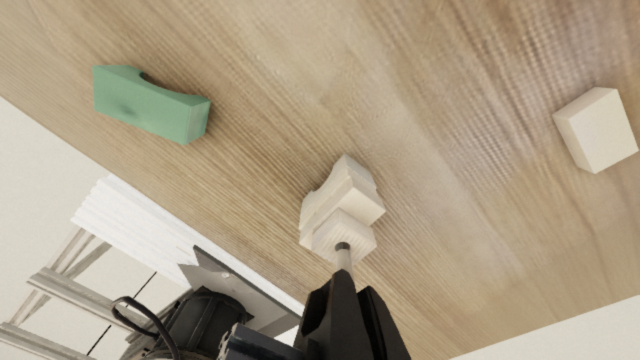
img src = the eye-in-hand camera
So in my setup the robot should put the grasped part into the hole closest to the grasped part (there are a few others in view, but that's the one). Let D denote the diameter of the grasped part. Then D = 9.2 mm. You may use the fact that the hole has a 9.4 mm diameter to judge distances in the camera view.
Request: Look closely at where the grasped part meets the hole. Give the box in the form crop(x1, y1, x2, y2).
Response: crop(290, 220, 390, 320)
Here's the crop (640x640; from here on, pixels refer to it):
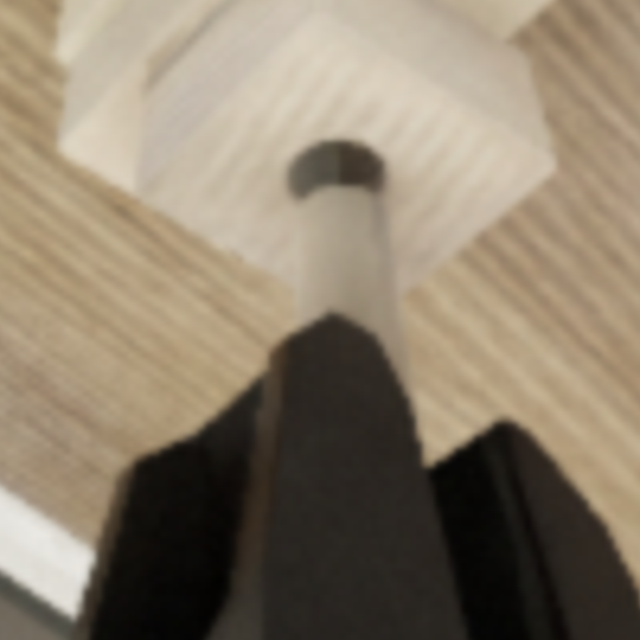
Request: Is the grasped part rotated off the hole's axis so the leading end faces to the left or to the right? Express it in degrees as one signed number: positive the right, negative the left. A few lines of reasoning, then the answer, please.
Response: Leading end at (340, 219)
10 mm back along its center line: (348, 302)
If it were straight, that would be at (347, 304)
The difference has a component of 1.8 px to the right
At about 11.25 px/mm, that's 1.8 / 11.25 = 0.2 mm
Its back end leans asin(0.2 / 10) = 1° that way, so its leading end points to the left
So: -1
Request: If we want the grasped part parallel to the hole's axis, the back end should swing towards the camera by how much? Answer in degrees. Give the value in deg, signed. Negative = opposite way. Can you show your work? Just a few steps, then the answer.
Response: Leading end at (340, 219)
10 mm back along its center line: (348, 302)
If it were straight, that would be at (347, 304)
The difference has a component of 1.4 px nearer to the camera
At about 7.9 px/mm, that's 1.4 / 7.9 = 0.2 mm
Its back end leans asin(0.2 / 10) = 1° that way, so its leading end points further from the camera
So: -1
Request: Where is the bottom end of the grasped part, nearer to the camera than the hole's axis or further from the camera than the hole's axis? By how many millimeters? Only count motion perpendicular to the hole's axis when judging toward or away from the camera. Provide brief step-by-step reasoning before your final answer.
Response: Leading end at (340, 219), hole at (337, 180)
Gap along the axis ≈ 3.4 mm
Pushed straight in, it lands at (338, 192)
Its miss has a component of 12.0 px further from the camera
Scale that way ≈ 7.63 px/mm
Offset = 12.0 / 7.63 = 1.6 mm
So: 1.6 mm further
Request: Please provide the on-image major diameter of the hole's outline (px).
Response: 100
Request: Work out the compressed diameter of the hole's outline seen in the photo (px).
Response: 74
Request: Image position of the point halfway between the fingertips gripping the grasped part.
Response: (359, 449)
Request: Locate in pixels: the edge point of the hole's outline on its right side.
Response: (388, 177)
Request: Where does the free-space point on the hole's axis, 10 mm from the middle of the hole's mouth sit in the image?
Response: (344, 261)
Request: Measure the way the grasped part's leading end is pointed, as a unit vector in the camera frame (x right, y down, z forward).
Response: [0.02, -0.45, 0.89]
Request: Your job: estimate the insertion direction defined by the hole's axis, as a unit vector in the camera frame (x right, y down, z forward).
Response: [0.03, -0.46, 0.89]
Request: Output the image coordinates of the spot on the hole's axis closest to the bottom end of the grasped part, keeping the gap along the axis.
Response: (340, 207)
